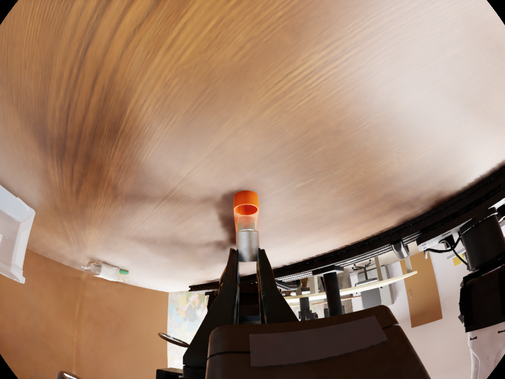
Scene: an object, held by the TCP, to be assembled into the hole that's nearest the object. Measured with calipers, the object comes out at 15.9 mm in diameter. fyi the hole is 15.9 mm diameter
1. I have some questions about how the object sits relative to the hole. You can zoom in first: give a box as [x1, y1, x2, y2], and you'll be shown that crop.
[190, 180, 290, 280]
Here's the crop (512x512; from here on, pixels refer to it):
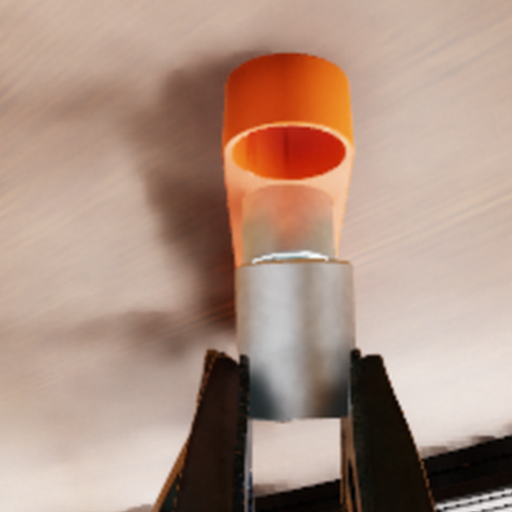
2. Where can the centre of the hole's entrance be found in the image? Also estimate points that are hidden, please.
(288, 154)
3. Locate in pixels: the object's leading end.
(294, 264)
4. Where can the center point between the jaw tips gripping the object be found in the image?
(297, 378)
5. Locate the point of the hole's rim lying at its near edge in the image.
(287, 125)
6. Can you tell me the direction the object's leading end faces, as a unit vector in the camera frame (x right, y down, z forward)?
[-0.04, -0.95, 0.30]
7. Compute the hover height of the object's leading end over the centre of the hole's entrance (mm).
16.7 mm
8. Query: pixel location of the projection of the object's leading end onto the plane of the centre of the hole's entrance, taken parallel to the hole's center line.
(292, 155)
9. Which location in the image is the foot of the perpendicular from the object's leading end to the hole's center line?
(290, 263)
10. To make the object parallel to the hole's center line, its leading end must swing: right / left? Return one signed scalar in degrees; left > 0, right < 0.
-1
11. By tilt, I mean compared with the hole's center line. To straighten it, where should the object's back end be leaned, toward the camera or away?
It should be leaned toward the camera.
